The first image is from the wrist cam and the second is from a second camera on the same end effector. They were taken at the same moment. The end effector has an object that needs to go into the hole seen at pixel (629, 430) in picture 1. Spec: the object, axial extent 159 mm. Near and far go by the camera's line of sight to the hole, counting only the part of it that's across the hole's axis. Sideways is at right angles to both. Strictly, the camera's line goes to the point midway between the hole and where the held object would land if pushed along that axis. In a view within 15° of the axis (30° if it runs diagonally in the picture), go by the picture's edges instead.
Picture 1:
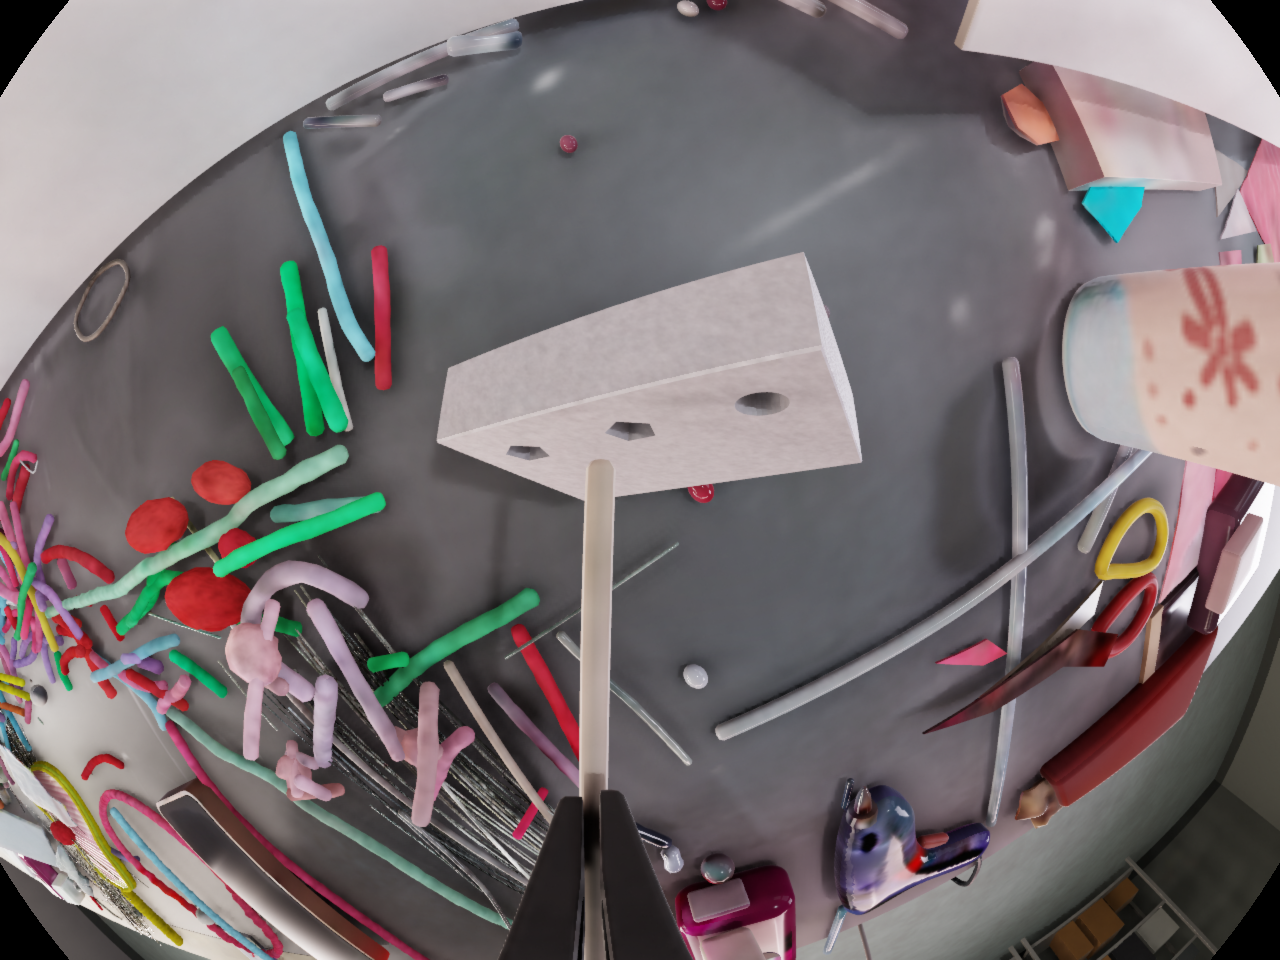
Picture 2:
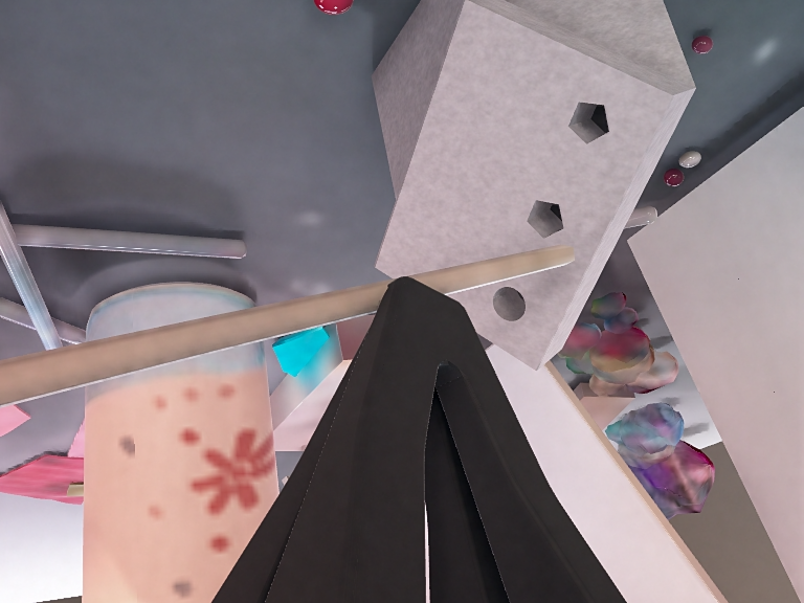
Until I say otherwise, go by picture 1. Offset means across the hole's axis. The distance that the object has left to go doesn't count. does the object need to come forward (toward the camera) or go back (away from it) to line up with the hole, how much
back, 9.3 mm
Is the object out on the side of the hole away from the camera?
No
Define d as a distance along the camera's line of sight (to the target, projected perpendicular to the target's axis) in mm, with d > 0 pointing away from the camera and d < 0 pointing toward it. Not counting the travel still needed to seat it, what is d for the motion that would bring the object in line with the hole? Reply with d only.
9.3
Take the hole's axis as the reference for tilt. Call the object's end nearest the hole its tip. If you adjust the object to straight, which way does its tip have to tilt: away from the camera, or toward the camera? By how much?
Away from the camera, 9 degrees
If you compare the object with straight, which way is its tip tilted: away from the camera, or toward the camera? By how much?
Toward the camera, 9 degrees
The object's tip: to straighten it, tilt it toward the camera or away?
Away, by 9°.
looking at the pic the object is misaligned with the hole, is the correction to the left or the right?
to the right
